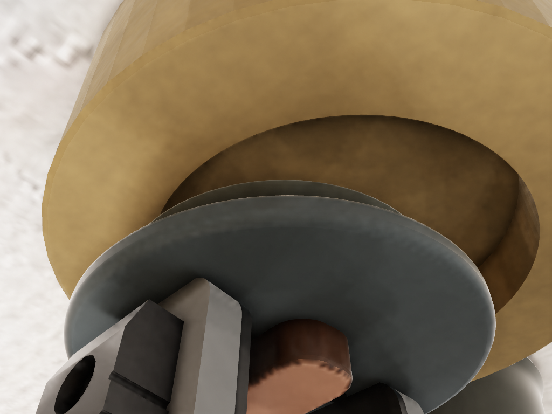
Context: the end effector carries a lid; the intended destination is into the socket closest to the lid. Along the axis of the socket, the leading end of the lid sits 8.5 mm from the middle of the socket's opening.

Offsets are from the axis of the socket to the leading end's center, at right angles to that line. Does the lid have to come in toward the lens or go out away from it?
out
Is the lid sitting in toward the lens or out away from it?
in
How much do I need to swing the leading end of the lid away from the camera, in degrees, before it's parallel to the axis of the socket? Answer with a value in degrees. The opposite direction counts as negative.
0.9
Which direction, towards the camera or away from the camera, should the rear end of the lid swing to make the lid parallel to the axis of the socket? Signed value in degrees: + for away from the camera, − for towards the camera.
-0.9
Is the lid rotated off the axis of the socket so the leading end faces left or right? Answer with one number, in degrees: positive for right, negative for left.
-1.0
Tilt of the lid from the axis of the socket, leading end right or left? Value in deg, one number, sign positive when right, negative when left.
-1.0
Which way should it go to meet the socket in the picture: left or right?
Right
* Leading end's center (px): [278, 291]
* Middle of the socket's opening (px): [342, 269]
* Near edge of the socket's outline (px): [341, 115]
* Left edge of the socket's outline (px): [155, 280]
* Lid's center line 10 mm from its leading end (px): [280, 346]
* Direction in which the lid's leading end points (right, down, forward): [-0.03, -0.71, 0.70]
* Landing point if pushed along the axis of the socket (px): [277, 251]
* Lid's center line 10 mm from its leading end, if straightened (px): [279, 346]
